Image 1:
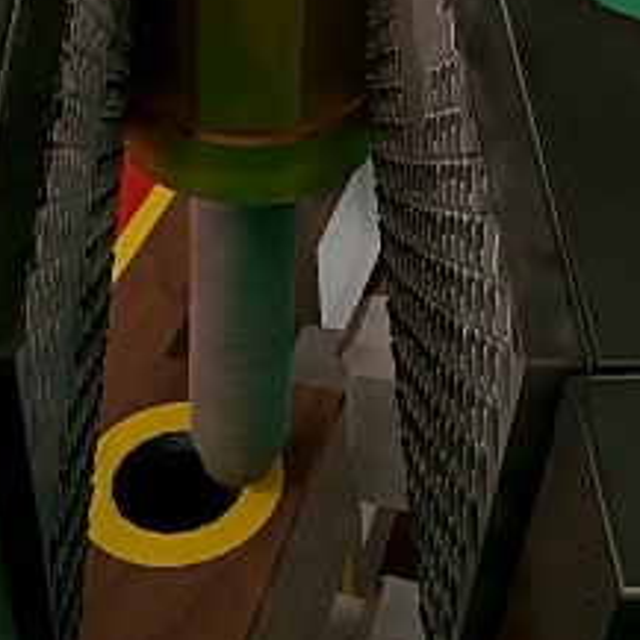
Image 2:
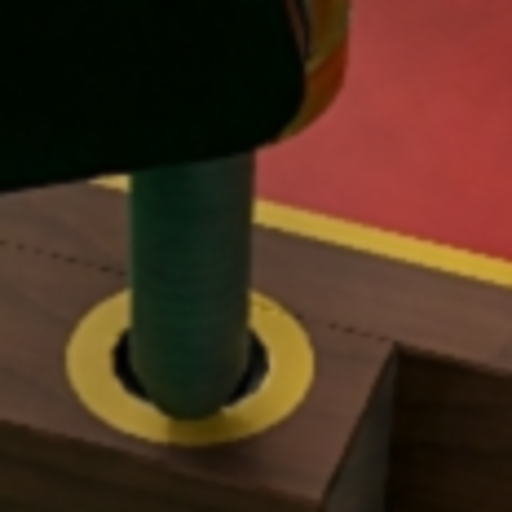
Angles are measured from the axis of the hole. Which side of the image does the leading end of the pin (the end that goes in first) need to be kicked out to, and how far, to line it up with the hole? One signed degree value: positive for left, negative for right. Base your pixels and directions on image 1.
-5.2°
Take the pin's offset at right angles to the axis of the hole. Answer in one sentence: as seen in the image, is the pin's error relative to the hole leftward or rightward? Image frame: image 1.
Its error is rightward.
